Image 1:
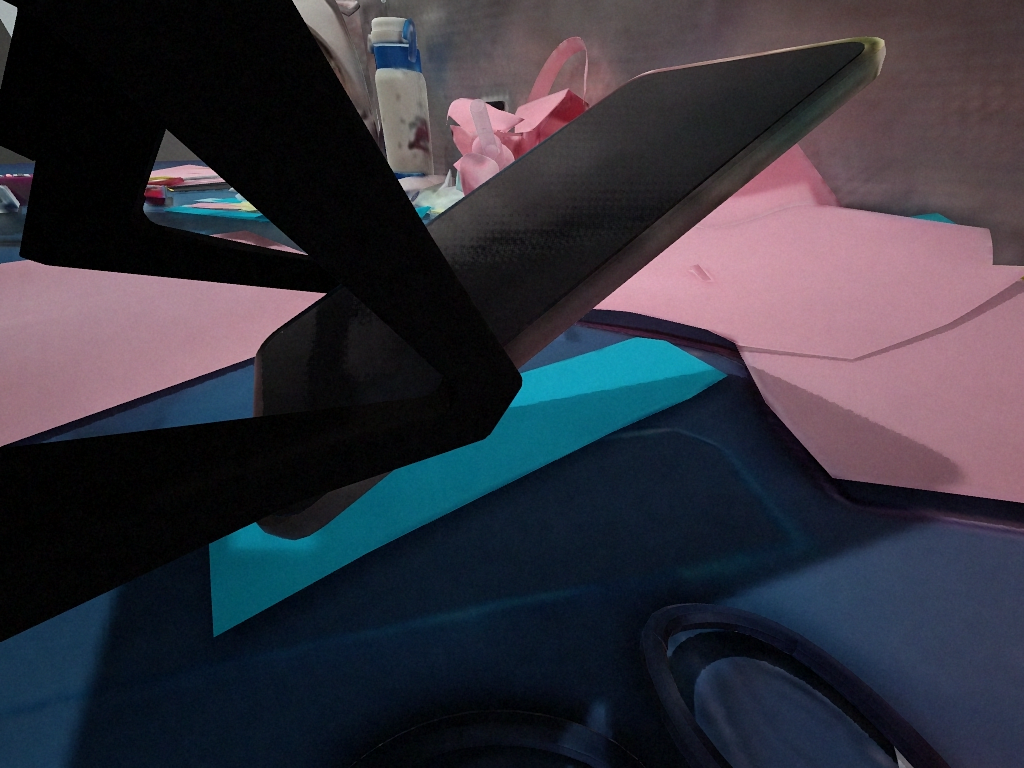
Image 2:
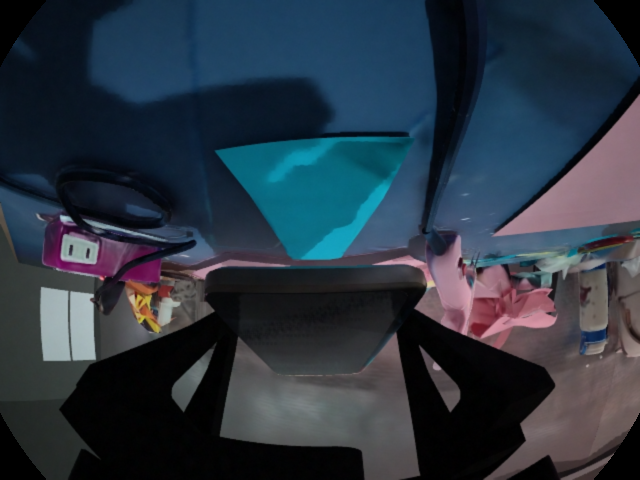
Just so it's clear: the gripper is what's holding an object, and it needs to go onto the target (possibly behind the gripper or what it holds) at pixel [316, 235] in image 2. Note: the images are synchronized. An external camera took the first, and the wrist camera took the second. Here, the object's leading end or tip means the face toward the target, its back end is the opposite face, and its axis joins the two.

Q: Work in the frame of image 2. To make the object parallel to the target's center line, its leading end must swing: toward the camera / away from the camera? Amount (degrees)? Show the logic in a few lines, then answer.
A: If it were straight, the object would be seen about 100° from end-on
It's seen about 73° from end-on
Its back end leans 100 - 73 = 27° toward the camera, so its leading end points away from the camera
Answer: 27° toward
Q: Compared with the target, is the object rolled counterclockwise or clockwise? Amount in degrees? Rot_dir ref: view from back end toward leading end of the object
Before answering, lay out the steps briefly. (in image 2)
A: Across its leading end, its midline runs from (256, 340) to (379, 338)
Matched to the target, that would run from (256, 340) to (379, 338)
So it's rolled about 0°
Answer: 0°
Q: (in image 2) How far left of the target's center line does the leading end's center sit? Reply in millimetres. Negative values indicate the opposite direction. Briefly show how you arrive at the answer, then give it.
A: Leading end at (317, 341), target at (316, 235)
Gap along the axis ≈ 66.0 mm
Pushed straight on, it lands at (316, 235)
Its miss has a component of 0.2 px left
Scale that way ≈ 1.58 px/mm
Offset = 0.2 / 1.58 = 0.1 mm
Answer: 0.1
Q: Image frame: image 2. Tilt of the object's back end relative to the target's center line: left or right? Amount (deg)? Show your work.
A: Leading end at (317, 341)
10 mm back along its center line: (318, 357)
If it were straight, that would be at (317, 357)
The difference has a component of 0.1 px right
At about 1.66 px/mm, that's 0.1 / 1.66 = 0.1 mm
Its back end leans asin(0.1 / 10) = 1° that way, so its leading end points left
Answer: 1° right
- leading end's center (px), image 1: (534, 240)
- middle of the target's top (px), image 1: (524, 414)
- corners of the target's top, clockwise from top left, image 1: (213, 470), (644, 330), (734, 375), (193, 645)
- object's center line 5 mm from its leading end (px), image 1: (528, 224)
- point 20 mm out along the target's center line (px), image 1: (526, 372)
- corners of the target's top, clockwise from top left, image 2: (211, 144), (418, 141), (343, 259), (291, 259)
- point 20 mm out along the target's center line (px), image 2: (317, 267)
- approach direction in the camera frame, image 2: [-0.01, -0.97, 0.22]
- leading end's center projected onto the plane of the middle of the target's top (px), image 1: (523, 414)
